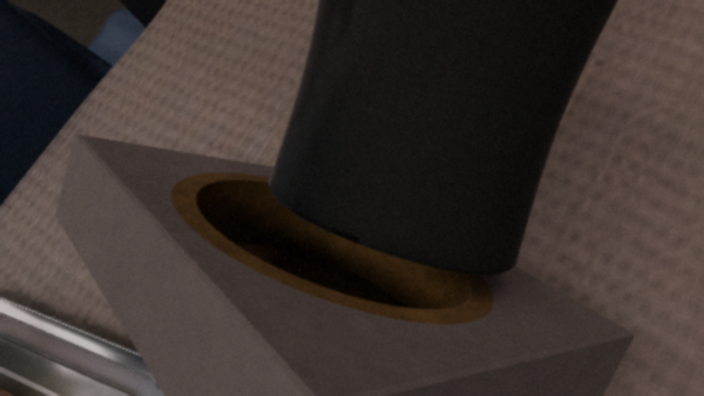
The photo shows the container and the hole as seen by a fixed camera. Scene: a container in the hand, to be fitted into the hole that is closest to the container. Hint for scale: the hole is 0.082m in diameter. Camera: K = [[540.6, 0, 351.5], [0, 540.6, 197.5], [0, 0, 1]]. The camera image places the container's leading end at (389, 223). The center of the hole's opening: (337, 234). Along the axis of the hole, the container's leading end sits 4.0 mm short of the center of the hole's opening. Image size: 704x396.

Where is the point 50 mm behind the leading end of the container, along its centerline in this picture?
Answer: (440, 71)

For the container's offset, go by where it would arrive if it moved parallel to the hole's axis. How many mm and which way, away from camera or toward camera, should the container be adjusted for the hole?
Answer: 19 mm toward the camera.

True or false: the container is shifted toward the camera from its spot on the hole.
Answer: False

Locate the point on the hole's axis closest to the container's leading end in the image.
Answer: (342, 221)

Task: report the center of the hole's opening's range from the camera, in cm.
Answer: 15.8 cm

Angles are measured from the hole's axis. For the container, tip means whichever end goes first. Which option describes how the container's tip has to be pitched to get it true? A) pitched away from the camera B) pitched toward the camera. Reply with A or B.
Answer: A

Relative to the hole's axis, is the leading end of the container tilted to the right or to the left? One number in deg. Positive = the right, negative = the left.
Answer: +3

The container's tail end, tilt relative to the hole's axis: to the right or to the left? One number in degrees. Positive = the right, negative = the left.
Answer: -3

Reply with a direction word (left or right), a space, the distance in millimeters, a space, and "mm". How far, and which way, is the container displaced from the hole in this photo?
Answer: right 14 mm

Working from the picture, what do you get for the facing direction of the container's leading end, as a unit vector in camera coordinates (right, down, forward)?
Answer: [-0.30, 0.94, 0.18]

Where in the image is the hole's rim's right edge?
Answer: (471, 285)

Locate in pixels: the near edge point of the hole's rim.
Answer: (310, 282)

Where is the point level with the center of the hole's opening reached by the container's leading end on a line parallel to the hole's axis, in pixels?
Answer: (385, 234)

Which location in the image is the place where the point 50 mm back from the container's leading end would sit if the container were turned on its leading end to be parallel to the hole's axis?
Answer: (447, 73)
